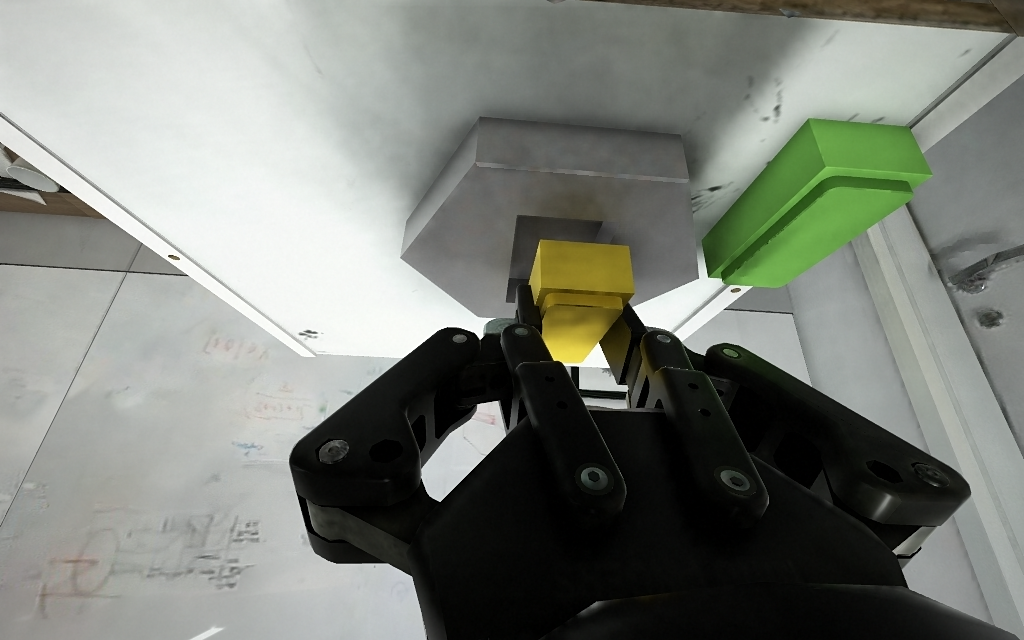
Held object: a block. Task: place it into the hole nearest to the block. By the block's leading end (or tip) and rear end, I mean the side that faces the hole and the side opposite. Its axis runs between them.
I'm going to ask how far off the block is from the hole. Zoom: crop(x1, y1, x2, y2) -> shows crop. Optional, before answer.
crop(430, 180, 670, 420)
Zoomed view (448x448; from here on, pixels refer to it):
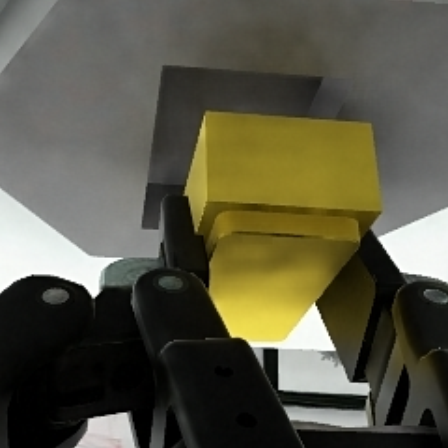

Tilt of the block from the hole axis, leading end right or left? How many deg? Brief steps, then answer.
Leading end at [252, 200]
20 mm back along its center line: [256, 280]
If it were straight, that would be at [254, 281]
The difference has a component of 1.5 px right
At about 4.66 px/mm, that's 1.5 / 4.66 = 0.3 mm
Its rear end leans asin(0.3 / 20) = 1° that way, so its leading end points left
Answer: 1° left

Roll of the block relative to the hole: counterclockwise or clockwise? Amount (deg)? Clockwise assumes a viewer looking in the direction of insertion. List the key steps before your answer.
Across its leading end, its midline runs from [183, 195] to [321, 204]
Matched to the hole, that would run from [183, 196] to [321, 204]
So it's rolled about 1° clockwise
Answer: 1° clockwise

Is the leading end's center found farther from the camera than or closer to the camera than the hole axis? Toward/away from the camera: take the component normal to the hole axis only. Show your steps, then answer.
Leading end at [252, 200], hole at [228, 167]
Gap along the axis ≈ 7.0 mm
Pushed straight in, it lands at [252, 173]
Its miss has a component of 6.8 px farther from the camera
Scale that way ≈ 2.25 px/mm
Offset = 6.8 / 2.25 = 3.0 mm
Answer: Farther

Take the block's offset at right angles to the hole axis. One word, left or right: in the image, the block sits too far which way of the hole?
right

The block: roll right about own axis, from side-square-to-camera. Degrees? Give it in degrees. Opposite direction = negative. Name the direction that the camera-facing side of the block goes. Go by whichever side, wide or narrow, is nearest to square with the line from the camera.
13
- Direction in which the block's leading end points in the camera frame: [0.02, -0.91, 0.42]
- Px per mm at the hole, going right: 4.4
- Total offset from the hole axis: 6.1 mm
